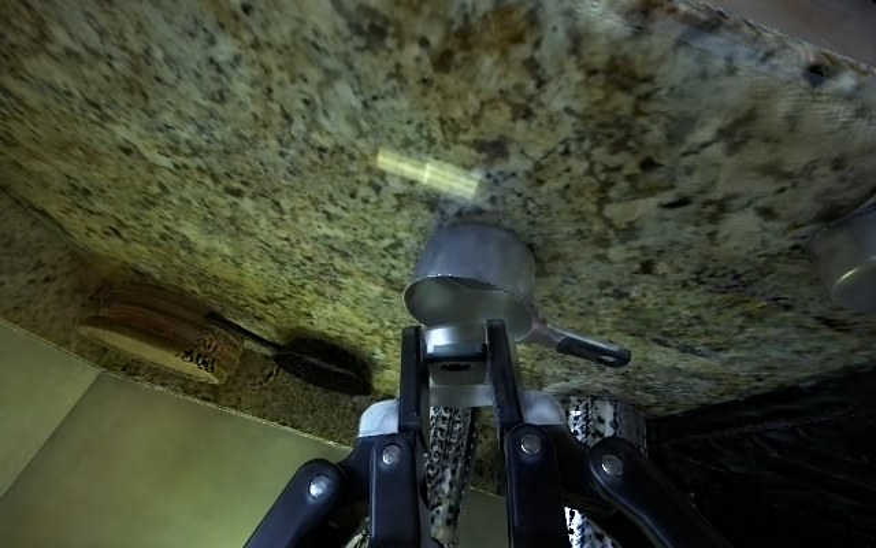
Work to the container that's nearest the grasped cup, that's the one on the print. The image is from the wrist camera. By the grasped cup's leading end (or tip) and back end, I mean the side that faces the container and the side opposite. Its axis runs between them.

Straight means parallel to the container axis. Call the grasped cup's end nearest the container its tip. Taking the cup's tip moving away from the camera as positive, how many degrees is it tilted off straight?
-5.0°
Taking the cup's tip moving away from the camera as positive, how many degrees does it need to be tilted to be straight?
5.0°
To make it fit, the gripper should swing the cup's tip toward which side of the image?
Right
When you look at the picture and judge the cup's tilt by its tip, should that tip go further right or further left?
The tip should go further right.
